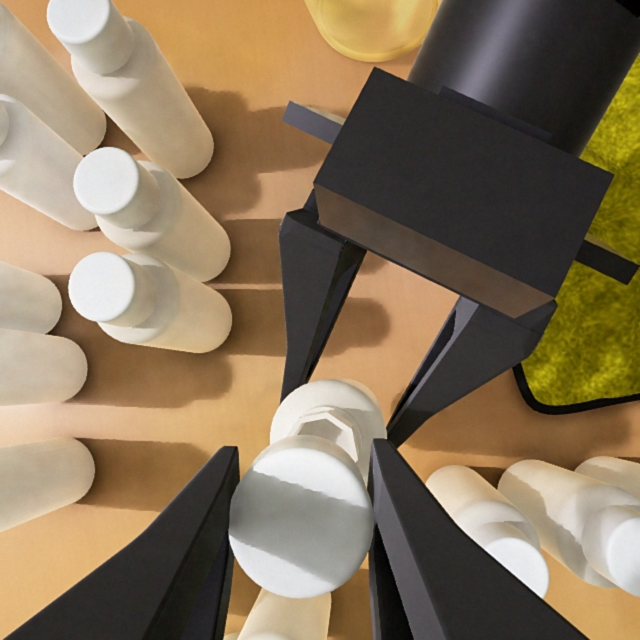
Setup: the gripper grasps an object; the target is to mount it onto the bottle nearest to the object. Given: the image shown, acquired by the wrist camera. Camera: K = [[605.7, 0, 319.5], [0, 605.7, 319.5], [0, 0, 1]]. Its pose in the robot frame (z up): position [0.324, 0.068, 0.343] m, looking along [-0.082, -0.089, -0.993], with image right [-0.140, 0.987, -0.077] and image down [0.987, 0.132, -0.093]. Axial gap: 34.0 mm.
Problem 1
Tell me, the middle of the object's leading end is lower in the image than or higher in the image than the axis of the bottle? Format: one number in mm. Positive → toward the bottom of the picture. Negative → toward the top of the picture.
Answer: 5
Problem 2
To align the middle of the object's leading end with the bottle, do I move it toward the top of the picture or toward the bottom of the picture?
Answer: up
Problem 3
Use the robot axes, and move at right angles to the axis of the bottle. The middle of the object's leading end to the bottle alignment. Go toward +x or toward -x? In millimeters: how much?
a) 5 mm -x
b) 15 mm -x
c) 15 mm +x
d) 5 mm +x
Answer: a
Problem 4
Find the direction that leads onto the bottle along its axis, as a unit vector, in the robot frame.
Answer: [0.00, 0.00, -1.00]
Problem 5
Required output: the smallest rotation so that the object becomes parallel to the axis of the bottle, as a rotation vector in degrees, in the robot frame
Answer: [4, 1, 0]
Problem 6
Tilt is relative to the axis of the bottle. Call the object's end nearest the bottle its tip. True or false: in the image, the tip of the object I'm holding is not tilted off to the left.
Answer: False
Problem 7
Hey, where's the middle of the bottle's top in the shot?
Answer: [320, 450]
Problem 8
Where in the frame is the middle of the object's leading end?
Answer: [304, 497]
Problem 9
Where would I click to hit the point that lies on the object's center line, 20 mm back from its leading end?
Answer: [301, 519]
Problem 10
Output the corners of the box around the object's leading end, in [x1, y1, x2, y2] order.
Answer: [242, 434, 365, 561]
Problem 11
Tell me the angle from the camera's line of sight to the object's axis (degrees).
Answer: 10.8°
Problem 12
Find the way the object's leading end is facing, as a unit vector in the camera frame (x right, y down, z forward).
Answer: [0.00, 0.10, 1.00]
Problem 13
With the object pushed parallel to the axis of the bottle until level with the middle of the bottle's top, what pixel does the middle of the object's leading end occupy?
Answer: [317, 471]
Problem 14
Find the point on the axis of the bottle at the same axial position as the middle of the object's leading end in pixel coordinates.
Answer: [307, 471]
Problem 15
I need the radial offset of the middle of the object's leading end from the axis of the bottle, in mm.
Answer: 5 mm
